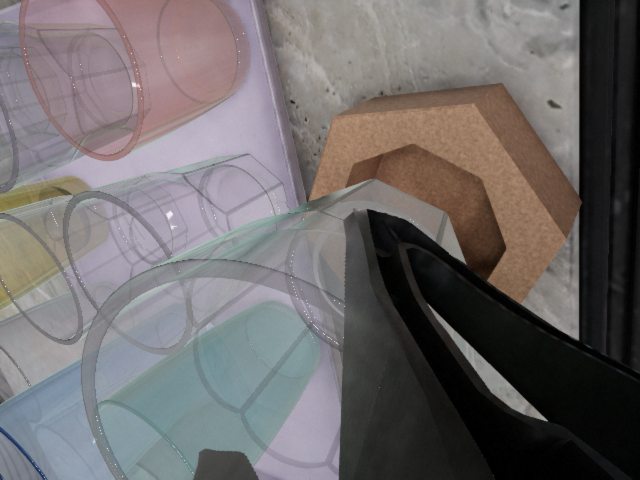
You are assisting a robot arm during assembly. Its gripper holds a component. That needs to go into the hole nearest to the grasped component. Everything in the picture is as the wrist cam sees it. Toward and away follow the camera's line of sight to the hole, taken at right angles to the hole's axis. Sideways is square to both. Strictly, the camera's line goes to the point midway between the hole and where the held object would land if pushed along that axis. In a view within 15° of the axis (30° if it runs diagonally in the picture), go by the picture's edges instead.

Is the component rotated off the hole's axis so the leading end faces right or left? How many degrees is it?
left, 5°
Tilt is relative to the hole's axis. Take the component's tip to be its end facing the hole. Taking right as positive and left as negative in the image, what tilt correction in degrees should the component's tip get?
5°
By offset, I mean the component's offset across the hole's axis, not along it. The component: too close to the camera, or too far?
Too close
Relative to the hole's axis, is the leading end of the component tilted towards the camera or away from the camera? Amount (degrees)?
away, 12°
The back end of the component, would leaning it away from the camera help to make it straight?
Yes
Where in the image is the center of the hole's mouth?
(413, 232)
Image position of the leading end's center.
(374, 271)
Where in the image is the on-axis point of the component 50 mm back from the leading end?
(324, 347)
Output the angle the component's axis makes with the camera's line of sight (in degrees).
29°
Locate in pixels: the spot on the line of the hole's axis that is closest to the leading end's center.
(369, 276)
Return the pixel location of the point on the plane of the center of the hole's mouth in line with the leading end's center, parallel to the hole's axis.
(418, 226)
